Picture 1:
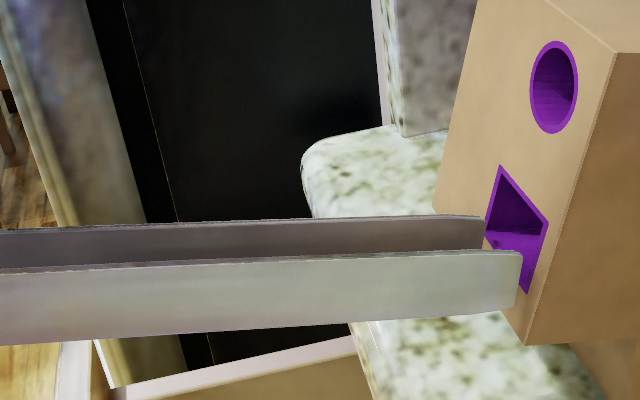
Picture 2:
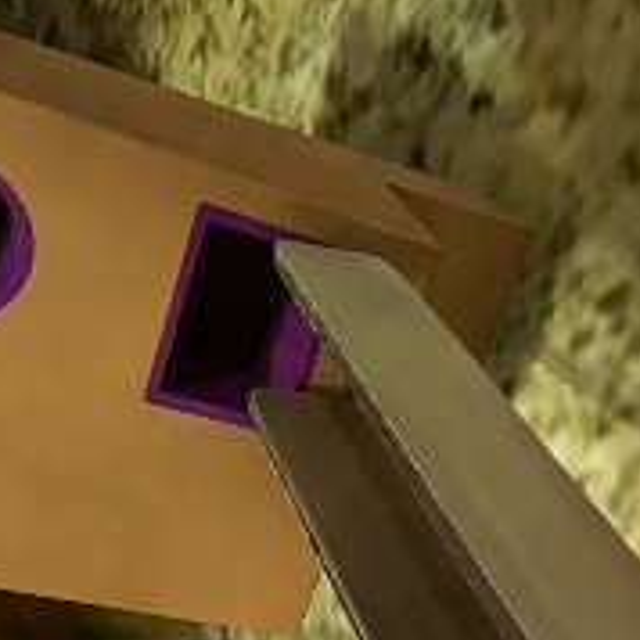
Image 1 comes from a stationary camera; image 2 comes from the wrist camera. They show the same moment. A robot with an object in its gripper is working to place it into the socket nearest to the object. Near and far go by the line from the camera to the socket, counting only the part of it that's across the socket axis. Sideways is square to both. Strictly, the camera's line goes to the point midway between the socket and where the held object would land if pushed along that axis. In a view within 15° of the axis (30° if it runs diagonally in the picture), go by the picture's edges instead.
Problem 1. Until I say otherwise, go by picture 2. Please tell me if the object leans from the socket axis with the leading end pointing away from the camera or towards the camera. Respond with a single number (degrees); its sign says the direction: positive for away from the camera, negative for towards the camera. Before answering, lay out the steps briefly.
Leading end at (314, 329)
50 mm back along its center line: (412, 482)
If it were straight, that would be at (410, 484)
The difference has a component of 0.8 px towards the camera
At about 7.23 px/mm, that's 0.8 / 7.23 = 0.1 mm
Its back end leans asin(0.1 / 50) = 0° that way
Final answer: 0

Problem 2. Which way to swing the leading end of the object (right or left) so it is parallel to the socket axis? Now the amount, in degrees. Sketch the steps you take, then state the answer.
Leading end at (314, 329)
50 mm back along its center line: (412, 482)
If it were straight, that would be at (410, 484)
The difference has a component of 2.1 px right
At about 8.34 px/mm, that's 2.1 / 8.34 = 0.3 mm
Its back end leans asin(0.3 / 50) = 0° that way
Final answer: 0°

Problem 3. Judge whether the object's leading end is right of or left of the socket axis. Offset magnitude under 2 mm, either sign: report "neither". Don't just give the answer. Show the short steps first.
Leading end at (314, 329), socket at (247, 327)
Gap along the axis ≈ 4.1 mm
Pushed straight in, it lands at (307, 319)
Its miss has a component of 55.9 px right
Scale that way ≈ 6.71 px/mm
Offset = 55.9 / 6.71 = 8.3 mm
Final answer: Right

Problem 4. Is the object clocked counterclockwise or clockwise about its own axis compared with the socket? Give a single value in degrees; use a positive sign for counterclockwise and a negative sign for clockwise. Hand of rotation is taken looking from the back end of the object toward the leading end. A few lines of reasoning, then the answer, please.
Across its leading end, its midline runs from (259, 322) to (366, 337)
Matched to the socket, that would run from (261, 314) to (364, 345)
So it's rolled about 8° counterclockwise
Final answer: 8

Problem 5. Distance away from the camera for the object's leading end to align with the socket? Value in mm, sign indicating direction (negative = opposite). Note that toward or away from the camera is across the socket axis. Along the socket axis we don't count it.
-3.5
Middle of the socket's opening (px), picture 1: (512, 227)
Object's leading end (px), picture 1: (497, 260)
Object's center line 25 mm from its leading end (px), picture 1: (412, 264)
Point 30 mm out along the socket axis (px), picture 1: (410, 231)
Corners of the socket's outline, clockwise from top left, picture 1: (501, 172), (543, 223), (524, 285), (485, 231)
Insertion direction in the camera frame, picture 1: [0.96, -0.02, 0.28]
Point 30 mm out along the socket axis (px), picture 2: (292, 411)
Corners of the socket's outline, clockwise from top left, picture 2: (207, 220), (338, 263), (283, 423), (157, 390)
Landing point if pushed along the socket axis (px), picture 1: (511, 260)

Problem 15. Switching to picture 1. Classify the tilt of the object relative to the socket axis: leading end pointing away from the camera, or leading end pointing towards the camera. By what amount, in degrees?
0°
